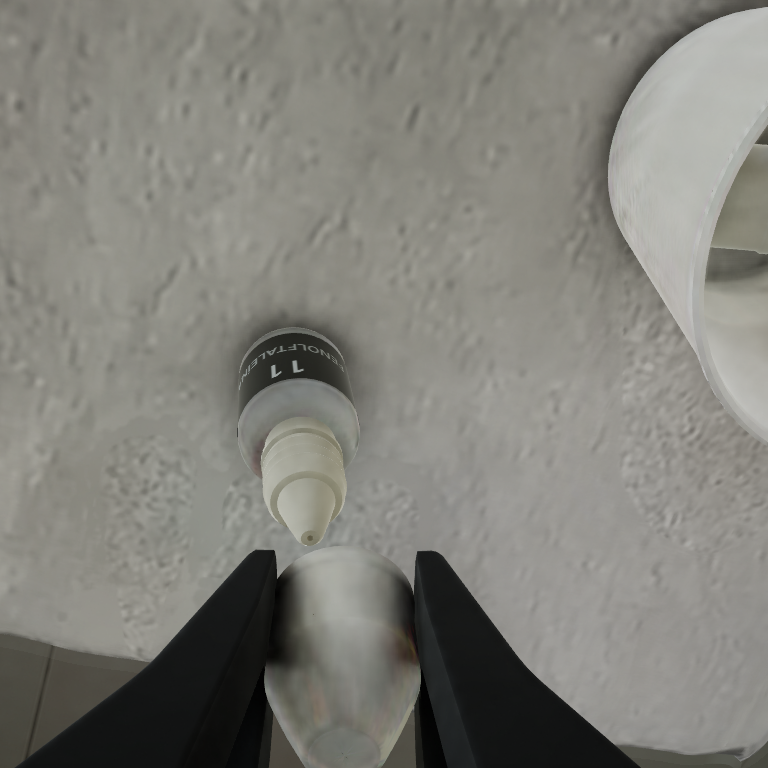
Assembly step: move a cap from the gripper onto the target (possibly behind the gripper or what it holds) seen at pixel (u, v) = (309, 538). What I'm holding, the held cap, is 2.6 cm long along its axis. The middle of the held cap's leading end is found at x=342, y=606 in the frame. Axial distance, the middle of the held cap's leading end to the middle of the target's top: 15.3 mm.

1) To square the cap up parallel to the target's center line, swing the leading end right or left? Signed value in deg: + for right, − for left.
-3

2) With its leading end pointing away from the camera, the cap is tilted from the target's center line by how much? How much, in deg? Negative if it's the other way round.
4

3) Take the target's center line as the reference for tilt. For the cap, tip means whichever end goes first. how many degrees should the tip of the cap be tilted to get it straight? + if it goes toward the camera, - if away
+4°
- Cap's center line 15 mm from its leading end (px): x=343, y=685
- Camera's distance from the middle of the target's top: 13.1 cm
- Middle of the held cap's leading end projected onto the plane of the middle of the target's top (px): x=335, y=536
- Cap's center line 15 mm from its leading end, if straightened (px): x=350, y=692
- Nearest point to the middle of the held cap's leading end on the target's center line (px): x=313, y=608
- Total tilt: 5°
